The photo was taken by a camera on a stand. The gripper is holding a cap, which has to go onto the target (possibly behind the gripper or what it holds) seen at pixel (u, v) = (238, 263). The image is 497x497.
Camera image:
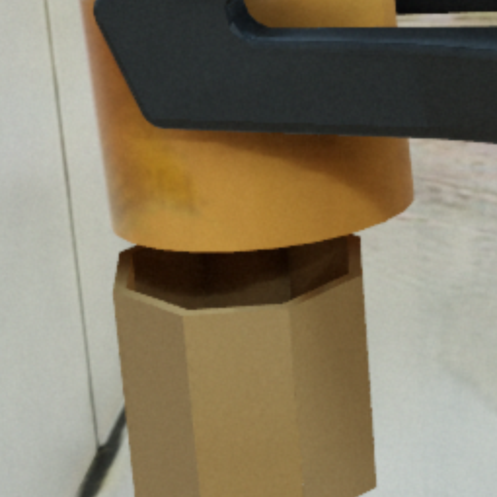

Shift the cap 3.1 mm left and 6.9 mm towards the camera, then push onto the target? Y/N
No. Tilt the cap's top 6.3 degrees towards the camera, pivoting on its bottom. Then make that move, and push it straight on.
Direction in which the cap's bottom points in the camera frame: [0.07, 0.96, 0.28]
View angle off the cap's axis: 75.1 degrees
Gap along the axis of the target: 3.4 mm
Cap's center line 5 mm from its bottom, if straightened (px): (259,165)
